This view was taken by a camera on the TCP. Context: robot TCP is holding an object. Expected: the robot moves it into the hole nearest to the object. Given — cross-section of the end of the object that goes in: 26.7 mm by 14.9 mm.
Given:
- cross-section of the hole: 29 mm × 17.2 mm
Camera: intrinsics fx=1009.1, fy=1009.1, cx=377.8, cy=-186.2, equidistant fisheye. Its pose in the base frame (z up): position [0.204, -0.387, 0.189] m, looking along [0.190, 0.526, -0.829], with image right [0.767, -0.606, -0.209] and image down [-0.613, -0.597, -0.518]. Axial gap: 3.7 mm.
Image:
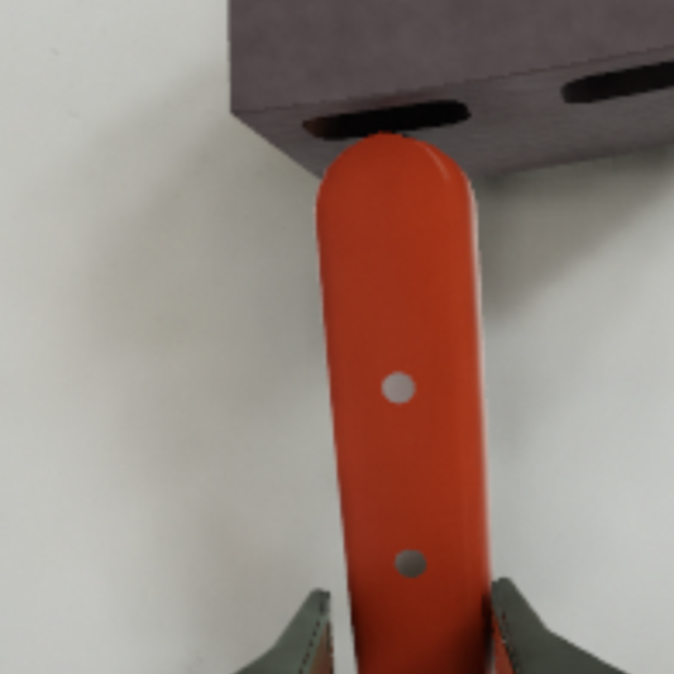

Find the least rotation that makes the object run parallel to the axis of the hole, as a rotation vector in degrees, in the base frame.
[-5, 3, 2]
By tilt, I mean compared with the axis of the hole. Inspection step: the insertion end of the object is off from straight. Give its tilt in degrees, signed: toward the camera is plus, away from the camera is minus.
6°
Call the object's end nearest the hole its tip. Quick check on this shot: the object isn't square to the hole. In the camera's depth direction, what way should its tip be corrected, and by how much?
Away from the camera, 6°
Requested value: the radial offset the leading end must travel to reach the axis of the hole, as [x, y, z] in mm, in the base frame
[-0.6, 0.4, -1.9]
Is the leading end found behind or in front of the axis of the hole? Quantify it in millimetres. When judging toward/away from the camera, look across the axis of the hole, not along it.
Hard to tell from this view: probably between 8.0 mm in front and 2.0 mm behind. I'd look again from closer, or from another side.
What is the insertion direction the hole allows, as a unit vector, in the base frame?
[0.55, 0.83, 0.00]
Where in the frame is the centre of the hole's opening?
x=386, y=121
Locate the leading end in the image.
x=390, y=138
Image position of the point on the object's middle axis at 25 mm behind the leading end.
x=400, y=281
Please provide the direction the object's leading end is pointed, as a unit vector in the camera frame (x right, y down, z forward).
[-0.06, -0.89, 0.45]
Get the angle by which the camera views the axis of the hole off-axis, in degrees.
75
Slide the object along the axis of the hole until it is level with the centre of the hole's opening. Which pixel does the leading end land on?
x=388, y=118
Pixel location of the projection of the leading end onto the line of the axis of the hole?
x=388, y=141
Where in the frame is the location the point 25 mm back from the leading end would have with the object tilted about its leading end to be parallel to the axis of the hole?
x=403, y=280
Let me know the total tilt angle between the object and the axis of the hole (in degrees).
6
